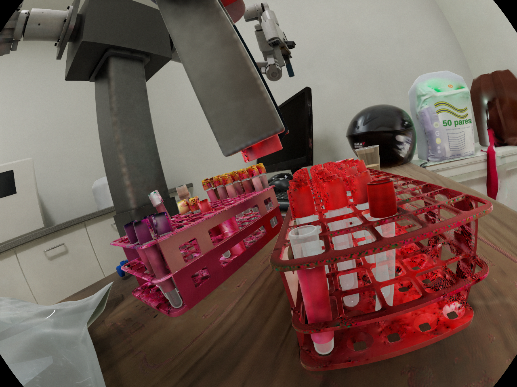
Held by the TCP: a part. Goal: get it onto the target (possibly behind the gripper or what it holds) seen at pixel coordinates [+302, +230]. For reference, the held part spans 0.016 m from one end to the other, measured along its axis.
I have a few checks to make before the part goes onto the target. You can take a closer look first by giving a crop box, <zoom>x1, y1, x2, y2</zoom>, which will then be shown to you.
<zoom>170, 80, 340, 250</zoom>
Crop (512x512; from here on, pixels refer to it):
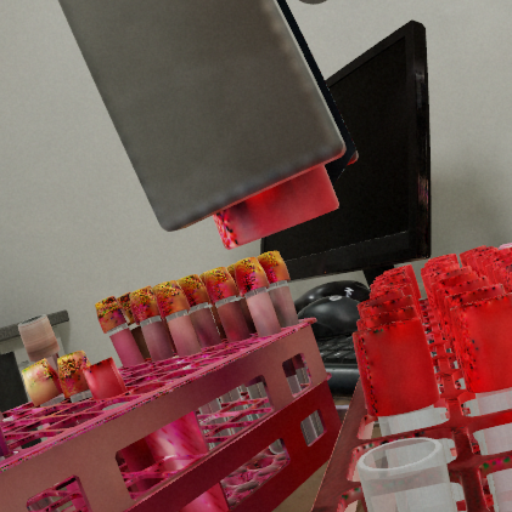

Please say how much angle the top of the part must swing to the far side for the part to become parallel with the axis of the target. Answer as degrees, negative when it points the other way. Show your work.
Leading end at (283, 228)
10 mm back along its center line: (252, 150)
If it were straight, that would be at (261, 148)
The difference has a component of 1.1 px to the near side
At about 1.55 px/mm, that's 1.1 / 1.55 = 0.7 mm
Its top leans asin(0.7 / 10) = 4° that way, so its leading end points to the far side
=> +4

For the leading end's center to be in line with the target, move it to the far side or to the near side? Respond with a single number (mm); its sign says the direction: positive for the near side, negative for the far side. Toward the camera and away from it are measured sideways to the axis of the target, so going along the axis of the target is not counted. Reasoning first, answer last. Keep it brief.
Leading end at (283, 228), target at (399, 453)
Gap along the axis ≈ 30.9 mm
Pushed straight on, it lands at (345, 471)
Its miss has a component of 5.1 px to the near side
Scale that way ≈ 2.66 px/mm
Offset = 5.1 / 2.66 = 1.9 mm
=> -1.9

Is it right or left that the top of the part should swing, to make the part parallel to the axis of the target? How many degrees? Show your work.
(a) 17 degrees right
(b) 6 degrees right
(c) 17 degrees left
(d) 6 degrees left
Leading end at (283, 228)
10 mm back along its center line: (252, 150)
If it were straight, that would be at (261, 148)
The difference has a component of 8.7 px left
At about 8.45 px/mm, that's 8.7 / 8.45 = 1.0 mm
Its top leans asin(1.0 / 10) = 6° that way, so its leading end points right
=> b

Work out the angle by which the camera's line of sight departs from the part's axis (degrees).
89

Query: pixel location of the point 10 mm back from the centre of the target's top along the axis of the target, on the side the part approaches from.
(382, 379)

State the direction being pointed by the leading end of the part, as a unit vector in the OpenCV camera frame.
[0.36, 0.92, 0.18]
